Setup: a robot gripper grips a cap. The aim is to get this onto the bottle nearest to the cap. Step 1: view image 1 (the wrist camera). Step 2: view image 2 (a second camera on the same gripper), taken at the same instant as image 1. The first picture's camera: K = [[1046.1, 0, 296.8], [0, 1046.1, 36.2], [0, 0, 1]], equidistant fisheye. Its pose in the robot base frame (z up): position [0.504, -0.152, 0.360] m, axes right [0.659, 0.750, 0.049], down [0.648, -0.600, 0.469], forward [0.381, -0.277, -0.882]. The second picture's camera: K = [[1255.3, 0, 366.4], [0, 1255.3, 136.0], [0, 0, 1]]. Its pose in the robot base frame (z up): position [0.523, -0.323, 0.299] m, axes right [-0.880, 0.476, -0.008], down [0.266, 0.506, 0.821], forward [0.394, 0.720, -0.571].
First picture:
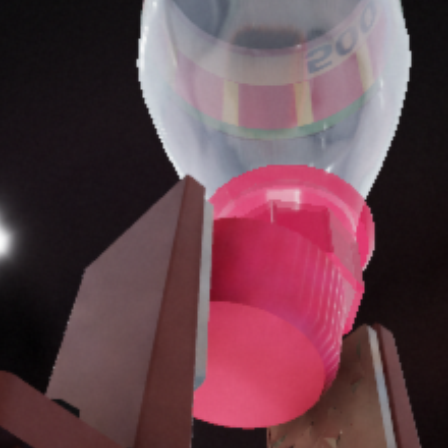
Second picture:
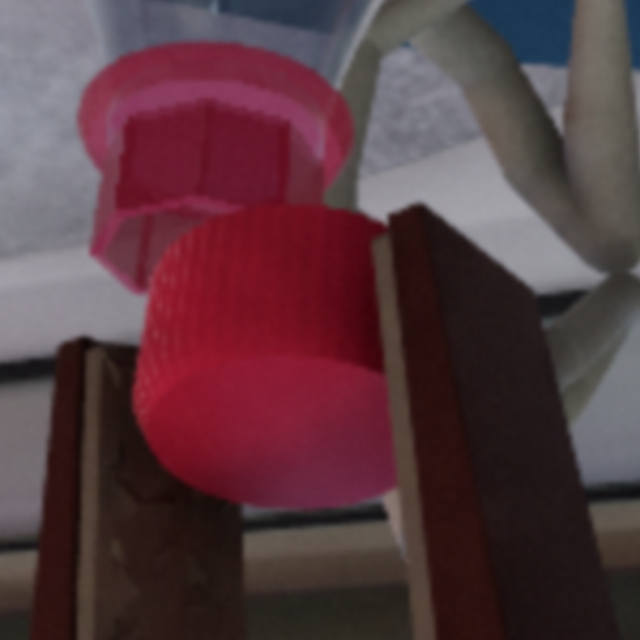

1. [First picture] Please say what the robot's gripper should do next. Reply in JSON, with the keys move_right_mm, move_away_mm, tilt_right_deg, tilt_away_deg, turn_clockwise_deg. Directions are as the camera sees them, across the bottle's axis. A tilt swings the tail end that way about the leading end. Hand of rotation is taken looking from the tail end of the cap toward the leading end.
{"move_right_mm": 6.6, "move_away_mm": 9.5, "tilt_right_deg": 10, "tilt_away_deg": -2, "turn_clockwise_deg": 0}
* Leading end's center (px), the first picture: [247, 292]
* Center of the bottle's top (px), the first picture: [289, 302]
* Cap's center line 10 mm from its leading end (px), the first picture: [237, 338]
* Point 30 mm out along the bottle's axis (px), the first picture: [298, 441]
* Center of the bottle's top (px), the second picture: [205, 257]
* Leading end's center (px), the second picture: [298, 301]
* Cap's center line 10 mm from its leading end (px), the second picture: [294, 384]
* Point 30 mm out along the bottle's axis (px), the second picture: [179, 532]
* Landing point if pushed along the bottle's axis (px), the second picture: [301, 237]
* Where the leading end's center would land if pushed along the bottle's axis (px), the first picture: [247, 260]
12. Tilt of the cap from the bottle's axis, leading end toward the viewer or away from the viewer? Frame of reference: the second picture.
Away
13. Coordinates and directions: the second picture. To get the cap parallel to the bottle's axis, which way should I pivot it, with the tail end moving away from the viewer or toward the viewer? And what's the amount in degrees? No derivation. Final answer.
10° away
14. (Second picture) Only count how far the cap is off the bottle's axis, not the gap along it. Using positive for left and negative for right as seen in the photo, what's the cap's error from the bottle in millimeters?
-10.1 mm
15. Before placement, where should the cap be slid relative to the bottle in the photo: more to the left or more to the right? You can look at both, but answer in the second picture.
It should be slid more to the left.
